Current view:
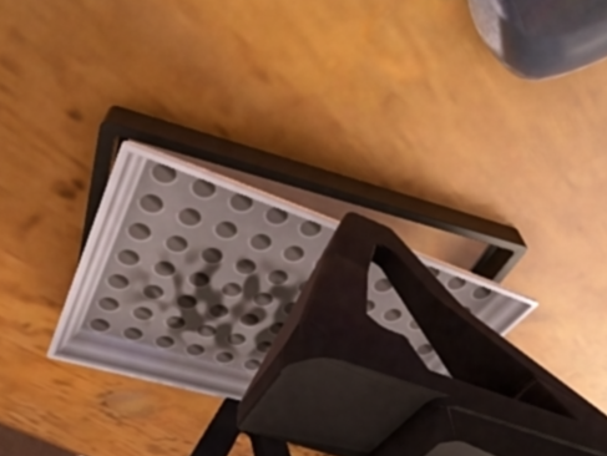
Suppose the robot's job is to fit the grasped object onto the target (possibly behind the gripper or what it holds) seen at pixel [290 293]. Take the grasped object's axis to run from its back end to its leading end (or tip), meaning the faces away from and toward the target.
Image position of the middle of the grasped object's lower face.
[292, 305]
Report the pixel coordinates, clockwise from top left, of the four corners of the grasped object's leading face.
[142, 141], [508, 284], [383, 405], [72, 326]
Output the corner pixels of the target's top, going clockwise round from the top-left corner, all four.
[98, 117], [532, 247], [405, 398], [65, 335]
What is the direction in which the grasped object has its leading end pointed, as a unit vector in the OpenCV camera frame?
[-0.08, -0.65, 0.76]
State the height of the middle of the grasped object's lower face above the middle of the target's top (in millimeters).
12.0
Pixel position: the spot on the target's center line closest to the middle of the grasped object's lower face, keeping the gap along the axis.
[291, 319]
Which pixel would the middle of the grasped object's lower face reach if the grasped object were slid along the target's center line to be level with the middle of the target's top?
[291, 279]
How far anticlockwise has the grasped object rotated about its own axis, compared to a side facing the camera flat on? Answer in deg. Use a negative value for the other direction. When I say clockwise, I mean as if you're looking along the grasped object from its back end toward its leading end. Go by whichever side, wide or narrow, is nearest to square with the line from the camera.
-30
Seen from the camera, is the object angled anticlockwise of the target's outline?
No
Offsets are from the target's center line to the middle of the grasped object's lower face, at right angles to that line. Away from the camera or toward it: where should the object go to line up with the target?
Away from it
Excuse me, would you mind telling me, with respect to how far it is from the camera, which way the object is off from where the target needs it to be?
Too near the camera
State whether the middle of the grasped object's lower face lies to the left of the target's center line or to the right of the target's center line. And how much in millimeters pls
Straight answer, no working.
0.7 mm right
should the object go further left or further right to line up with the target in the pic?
further left
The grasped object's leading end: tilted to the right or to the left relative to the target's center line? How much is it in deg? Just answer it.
1° left
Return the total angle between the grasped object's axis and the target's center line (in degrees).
1
